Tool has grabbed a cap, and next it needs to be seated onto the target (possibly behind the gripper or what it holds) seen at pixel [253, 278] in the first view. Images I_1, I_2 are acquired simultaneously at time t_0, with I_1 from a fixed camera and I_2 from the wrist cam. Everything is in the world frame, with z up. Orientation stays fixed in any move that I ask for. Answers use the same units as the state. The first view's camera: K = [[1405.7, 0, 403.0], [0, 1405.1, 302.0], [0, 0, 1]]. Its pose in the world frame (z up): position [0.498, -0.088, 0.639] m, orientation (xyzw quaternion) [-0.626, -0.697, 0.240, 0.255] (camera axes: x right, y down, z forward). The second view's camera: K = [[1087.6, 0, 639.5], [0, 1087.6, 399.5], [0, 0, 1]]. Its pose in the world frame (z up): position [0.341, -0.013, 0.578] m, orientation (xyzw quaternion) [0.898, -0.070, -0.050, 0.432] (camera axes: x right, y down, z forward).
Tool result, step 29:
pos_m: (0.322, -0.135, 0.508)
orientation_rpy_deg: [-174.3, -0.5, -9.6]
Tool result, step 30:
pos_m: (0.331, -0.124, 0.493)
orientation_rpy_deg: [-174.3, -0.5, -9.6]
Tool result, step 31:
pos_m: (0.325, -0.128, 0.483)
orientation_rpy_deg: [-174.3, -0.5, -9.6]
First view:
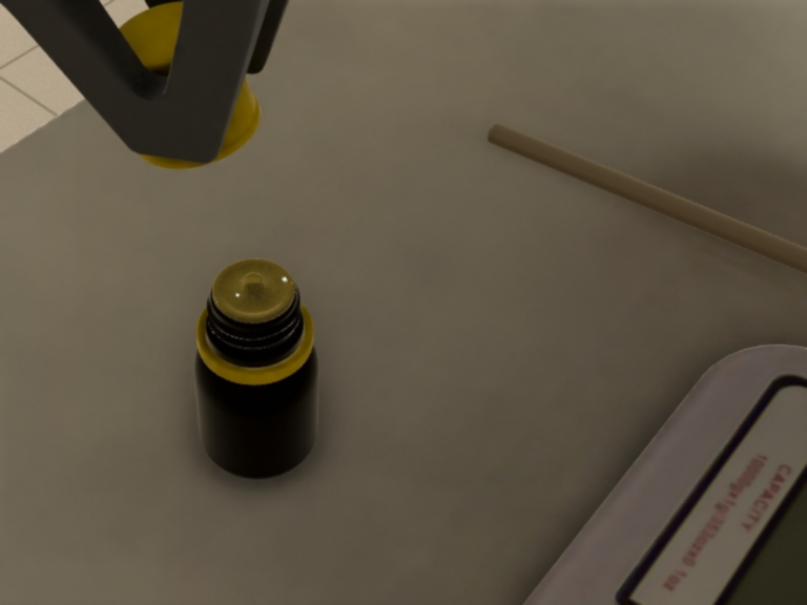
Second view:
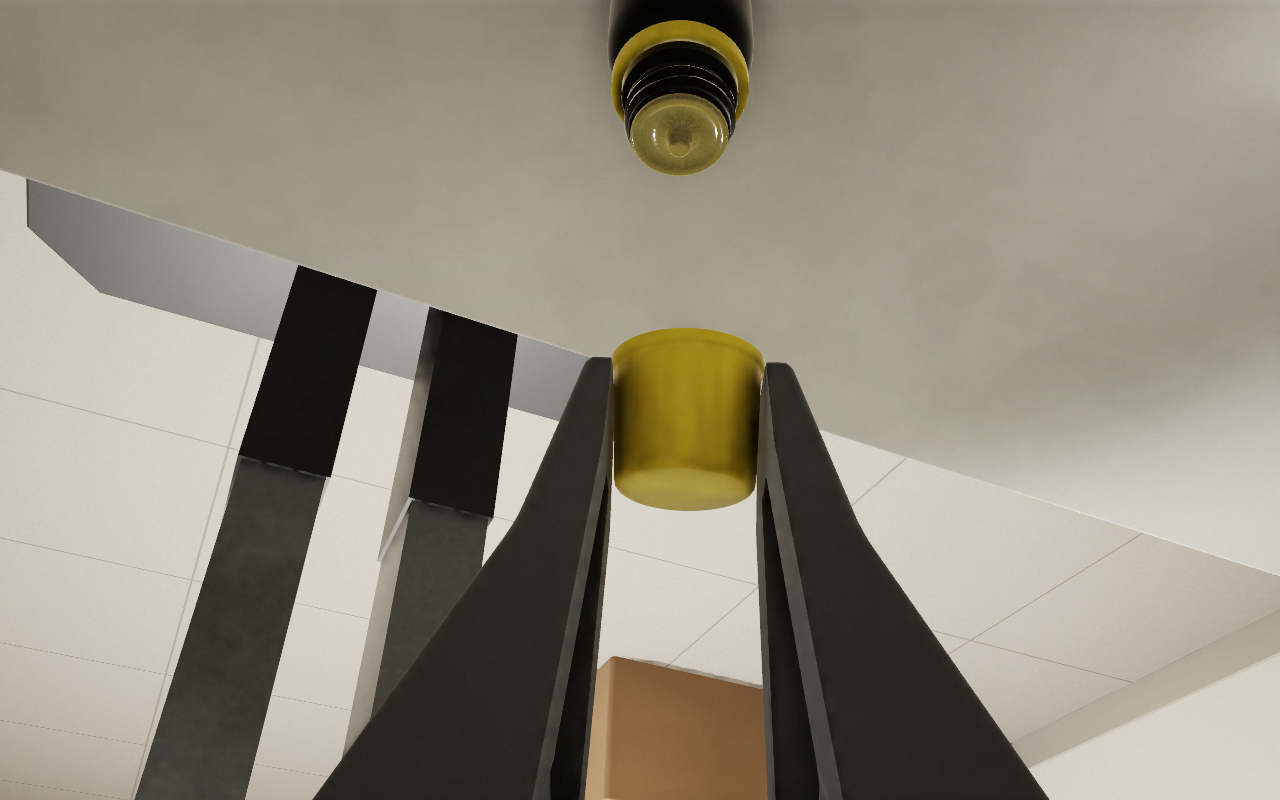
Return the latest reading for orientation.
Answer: [-174.3, -0.5, -9.6]
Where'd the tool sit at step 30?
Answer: (0.331, -0.124, 0.493)
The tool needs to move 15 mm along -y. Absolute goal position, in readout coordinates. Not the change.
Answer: (0.325, -0.143, 0.483)
